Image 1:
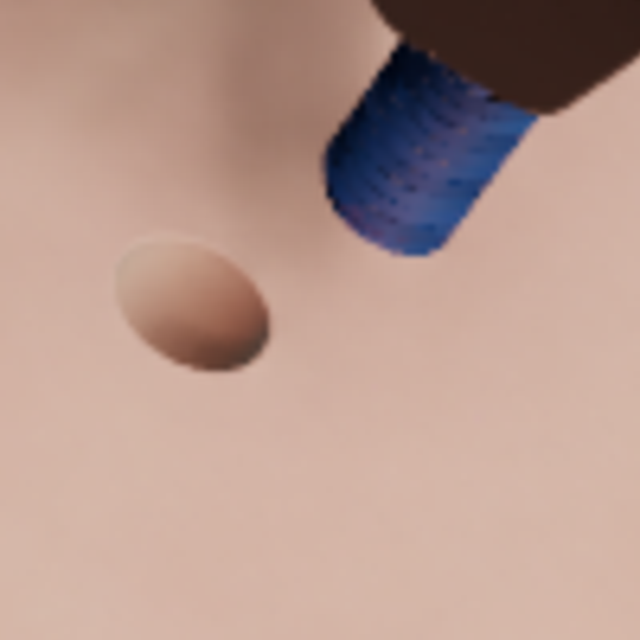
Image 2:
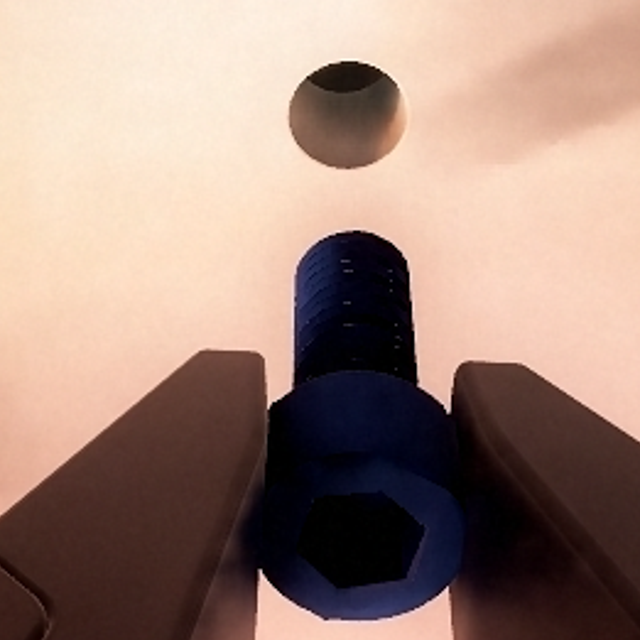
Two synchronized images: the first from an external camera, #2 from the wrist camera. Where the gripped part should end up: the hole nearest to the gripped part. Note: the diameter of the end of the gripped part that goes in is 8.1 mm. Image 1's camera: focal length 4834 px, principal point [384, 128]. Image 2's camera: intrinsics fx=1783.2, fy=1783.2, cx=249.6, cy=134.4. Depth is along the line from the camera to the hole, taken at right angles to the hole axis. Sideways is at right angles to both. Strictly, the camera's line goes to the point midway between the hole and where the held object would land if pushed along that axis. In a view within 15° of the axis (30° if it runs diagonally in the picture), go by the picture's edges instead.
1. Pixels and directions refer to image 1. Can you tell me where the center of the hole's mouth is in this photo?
[193, 302]
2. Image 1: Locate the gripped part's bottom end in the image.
[386, 194]
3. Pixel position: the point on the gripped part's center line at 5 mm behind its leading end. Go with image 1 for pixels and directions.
[428, 136]
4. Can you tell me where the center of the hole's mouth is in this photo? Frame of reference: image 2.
[348, 116]
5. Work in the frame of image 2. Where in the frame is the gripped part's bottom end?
[352, 275]
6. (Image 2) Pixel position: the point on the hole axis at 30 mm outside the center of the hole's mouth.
[361, 327]
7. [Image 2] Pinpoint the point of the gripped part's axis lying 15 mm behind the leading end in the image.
[355, 400]
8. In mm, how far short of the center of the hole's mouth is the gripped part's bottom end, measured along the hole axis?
14.6 mm
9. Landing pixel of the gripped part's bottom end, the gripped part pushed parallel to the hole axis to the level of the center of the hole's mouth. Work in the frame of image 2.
[346, 178]
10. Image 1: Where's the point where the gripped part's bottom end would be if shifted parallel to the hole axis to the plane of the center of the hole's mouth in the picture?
[274, 360]
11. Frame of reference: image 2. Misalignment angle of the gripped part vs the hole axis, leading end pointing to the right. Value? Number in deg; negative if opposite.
1
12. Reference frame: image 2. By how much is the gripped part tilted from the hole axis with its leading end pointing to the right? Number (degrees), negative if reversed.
1
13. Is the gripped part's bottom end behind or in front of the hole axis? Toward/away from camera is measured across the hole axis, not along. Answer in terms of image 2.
behind
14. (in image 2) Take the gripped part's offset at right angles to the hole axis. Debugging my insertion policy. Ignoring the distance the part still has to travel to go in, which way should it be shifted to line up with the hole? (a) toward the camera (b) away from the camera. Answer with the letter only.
a
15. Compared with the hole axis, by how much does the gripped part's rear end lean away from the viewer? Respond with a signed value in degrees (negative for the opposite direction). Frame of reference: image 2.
1
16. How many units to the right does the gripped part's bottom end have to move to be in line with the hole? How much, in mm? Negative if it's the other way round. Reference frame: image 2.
0.4
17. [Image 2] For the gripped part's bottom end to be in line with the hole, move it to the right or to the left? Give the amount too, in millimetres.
right, 0.4 mm
